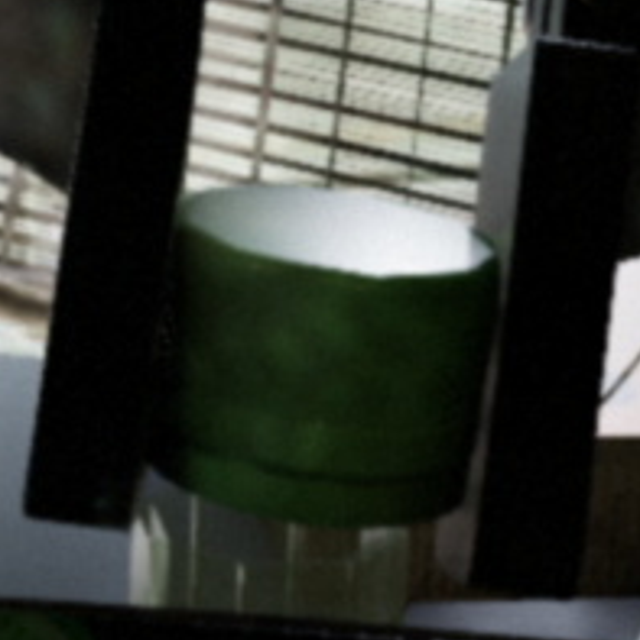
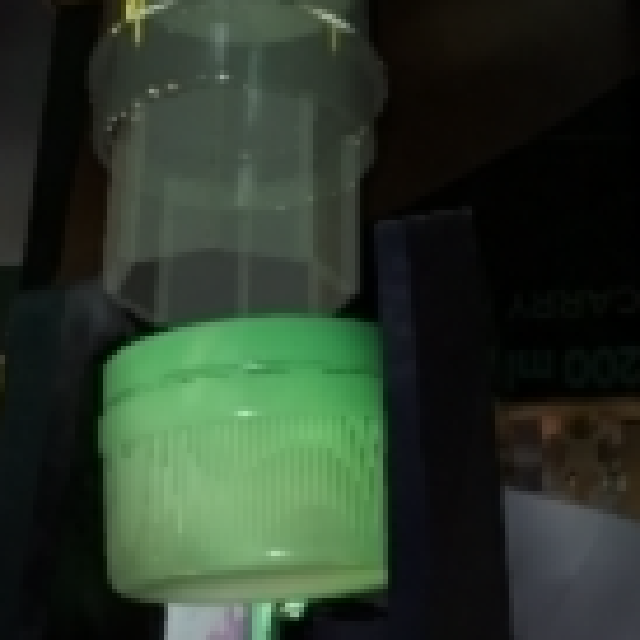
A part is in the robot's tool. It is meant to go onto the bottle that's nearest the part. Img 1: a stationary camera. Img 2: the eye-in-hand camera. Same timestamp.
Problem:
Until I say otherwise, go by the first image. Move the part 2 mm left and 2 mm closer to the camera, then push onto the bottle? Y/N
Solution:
No. That move goes the wrong way. Swing the part's tail end 5° left and 2° farther from the camera, pivoting on its leading end. Move the part 2 mm left and 2 mm farther from the camera. Then slide it straight on.
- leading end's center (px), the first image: (302, 458)
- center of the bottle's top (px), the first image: (268, 518)
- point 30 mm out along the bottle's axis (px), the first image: (285, 125)
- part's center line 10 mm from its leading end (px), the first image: (320, 329)
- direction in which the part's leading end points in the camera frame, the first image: [-0.12, 0.97, 0.22]
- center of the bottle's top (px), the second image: (227, 293)
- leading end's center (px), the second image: (259, 366)
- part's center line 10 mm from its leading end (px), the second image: (267, 489)
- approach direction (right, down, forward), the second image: [0.05, -0.92, 0.38]
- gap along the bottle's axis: 6 mm
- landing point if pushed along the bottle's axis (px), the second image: (261, 301)
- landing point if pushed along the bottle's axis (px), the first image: (298, 531)
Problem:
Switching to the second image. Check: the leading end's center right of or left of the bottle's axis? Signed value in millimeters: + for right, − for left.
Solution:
+3
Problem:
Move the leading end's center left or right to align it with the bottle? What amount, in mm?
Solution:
3 mm left
